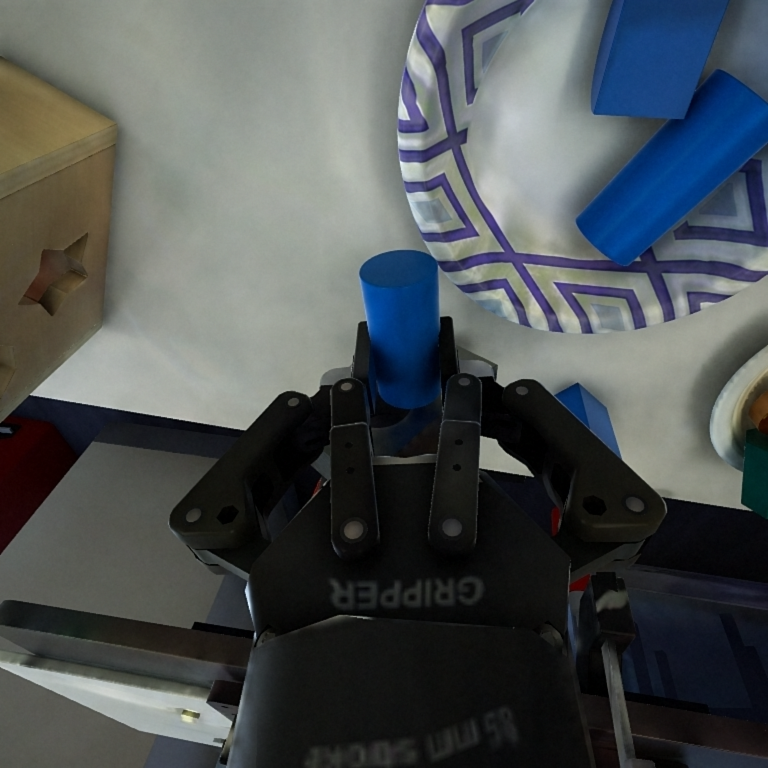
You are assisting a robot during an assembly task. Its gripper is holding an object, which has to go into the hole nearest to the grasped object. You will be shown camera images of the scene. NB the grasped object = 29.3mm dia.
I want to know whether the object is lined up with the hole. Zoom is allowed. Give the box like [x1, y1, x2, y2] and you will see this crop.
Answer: [310, 240, 550, 480]
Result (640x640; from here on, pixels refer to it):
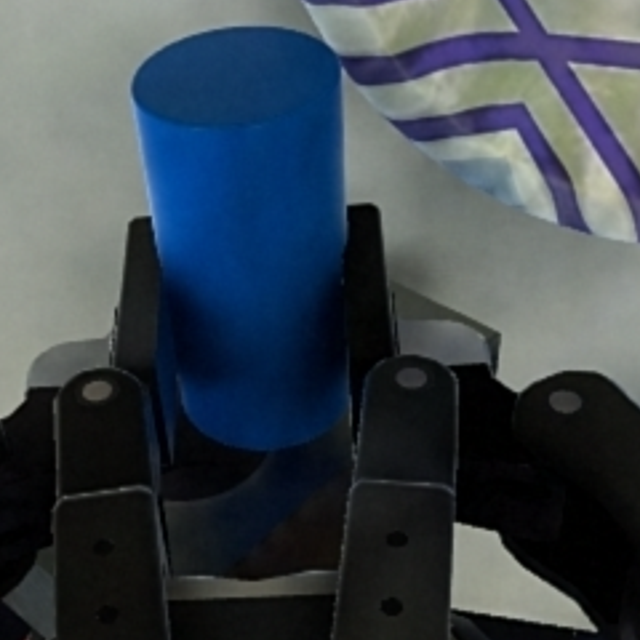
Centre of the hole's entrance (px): (186, 437)
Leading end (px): (266, 390)
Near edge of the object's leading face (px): (276, 450)
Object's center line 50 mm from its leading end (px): (241, 135)
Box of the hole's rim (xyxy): [103, 379, 270, 500]
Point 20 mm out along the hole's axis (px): (174, 353)
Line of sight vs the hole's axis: 44 degrees
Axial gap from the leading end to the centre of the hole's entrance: 10 mm
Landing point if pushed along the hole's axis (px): (269, 429)
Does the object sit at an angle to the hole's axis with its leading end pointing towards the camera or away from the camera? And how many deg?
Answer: Towards, 1 degree
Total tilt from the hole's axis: 1 degree
